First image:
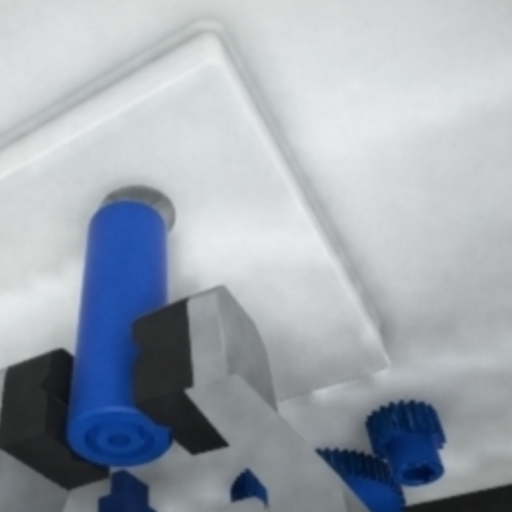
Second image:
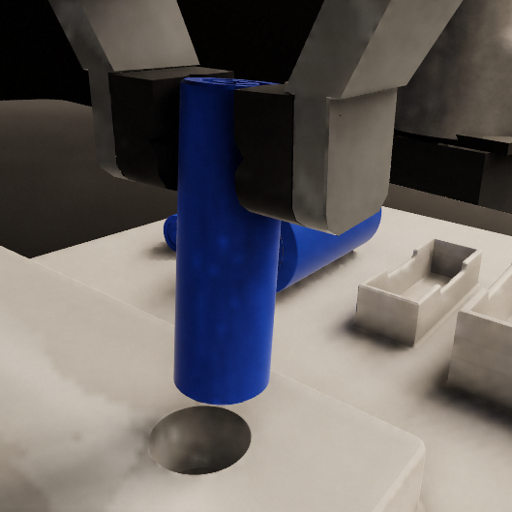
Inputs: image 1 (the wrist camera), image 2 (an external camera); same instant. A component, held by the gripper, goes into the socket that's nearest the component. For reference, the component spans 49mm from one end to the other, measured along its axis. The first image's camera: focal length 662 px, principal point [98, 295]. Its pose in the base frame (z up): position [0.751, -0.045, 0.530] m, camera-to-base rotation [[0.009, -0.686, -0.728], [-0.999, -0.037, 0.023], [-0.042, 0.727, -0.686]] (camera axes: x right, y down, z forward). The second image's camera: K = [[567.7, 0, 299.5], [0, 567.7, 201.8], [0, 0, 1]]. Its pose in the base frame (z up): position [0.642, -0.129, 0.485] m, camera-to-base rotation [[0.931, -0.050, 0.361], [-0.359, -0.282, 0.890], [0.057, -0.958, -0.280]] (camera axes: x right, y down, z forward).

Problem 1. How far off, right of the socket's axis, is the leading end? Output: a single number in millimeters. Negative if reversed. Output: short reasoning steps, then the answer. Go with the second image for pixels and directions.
Leading end at [222, 378], socket at [200, 436]
Gap along the axis ≈ 9.3 mm
Pushed straight in, it lands at [221, 424]
Its miss has a component of 20.5 px right
Scale that way ≈ 5.93 px/mm
Offset = 20.5 / 5.93 = 3.5 mm
Answer: 3.5
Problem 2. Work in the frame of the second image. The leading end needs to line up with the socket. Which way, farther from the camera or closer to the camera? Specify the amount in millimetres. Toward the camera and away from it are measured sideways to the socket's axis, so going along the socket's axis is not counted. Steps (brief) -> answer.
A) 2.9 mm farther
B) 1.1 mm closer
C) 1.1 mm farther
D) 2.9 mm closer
The second image: leading end at [222, 378], socket at [200, 436]
The first image: leading end at [127, 231], socket at [136, 217]
Let g be the gap along the axis, d the offset away from the second image's camera, and s the offset to the right in the second image
s ≈ 3.5 mm
In the second image it looks 9.0 mm out along the axis: 0.78 g + 0.63 d - 0.01 s = 9.0
In the first image it looks -1.8 mm across the axis (right is positive): -0.96 d + 0.27 s = -1.8
Solving: g = 9.3 mm, d = 2.9 mm
Answer: D
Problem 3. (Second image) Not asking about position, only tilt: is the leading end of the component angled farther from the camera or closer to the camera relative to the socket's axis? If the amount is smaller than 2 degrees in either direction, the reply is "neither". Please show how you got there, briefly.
Leading end at [222, 378]
30 mm back along its center line: [230, 207]
If it were straight, that would be at [225, 208]
The difference has a component of 1.1 px farther from the camera
At about 1.91 px/mm, that's 1.1 / 1.91 = 0.6 mm
Its rear end leans asin(0.6 / 30) = 1° that way, so its leading end points closer to the camera
Answer: neither
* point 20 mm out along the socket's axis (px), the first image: [136, 283]
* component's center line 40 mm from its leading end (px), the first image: [121, 391]
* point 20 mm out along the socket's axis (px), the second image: [201, 330]
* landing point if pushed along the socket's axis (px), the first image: [127, 202]
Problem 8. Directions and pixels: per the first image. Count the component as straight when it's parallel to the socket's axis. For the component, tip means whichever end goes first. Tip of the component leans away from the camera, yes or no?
Yes
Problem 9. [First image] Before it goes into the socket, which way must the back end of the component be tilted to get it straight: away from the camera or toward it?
The back end must be tilted 2° away from the camera.
